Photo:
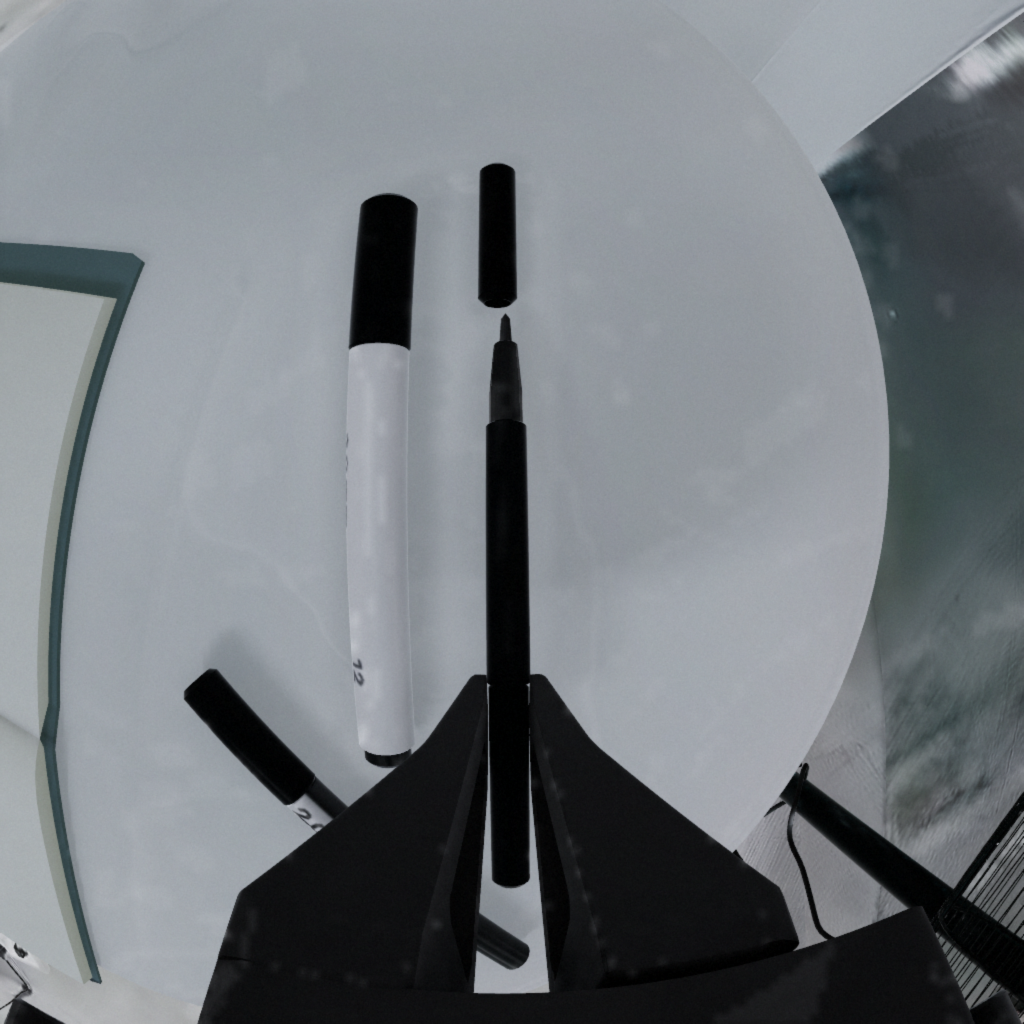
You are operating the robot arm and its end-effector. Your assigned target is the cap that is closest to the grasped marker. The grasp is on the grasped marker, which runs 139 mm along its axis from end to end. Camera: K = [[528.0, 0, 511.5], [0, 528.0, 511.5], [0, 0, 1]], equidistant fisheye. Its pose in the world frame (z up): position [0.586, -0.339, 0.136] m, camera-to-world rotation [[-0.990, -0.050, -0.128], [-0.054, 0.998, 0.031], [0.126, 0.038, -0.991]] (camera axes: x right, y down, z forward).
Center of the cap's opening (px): (497, 303)
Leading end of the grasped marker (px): (505, 313)
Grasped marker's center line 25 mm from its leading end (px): (506, 400)
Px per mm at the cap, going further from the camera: 1.3
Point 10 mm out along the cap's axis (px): (497, 339)
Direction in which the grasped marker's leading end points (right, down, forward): [-0.01, -0.98, 0.20]
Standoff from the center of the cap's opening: 3.0 mm
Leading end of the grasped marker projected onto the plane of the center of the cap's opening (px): (505, 302)
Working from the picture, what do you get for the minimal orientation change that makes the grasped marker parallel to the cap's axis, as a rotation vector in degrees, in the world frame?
[-14, -1, 2]
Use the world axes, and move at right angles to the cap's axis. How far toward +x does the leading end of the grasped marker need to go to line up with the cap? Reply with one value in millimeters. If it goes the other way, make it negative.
1.9
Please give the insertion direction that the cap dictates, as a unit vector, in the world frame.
[0.06, -1.00, 0.00]
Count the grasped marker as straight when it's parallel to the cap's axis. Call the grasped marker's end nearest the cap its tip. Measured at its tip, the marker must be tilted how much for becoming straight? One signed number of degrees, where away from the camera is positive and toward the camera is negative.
-14°
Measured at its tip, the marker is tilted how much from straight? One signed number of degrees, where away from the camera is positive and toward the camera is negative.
+14°
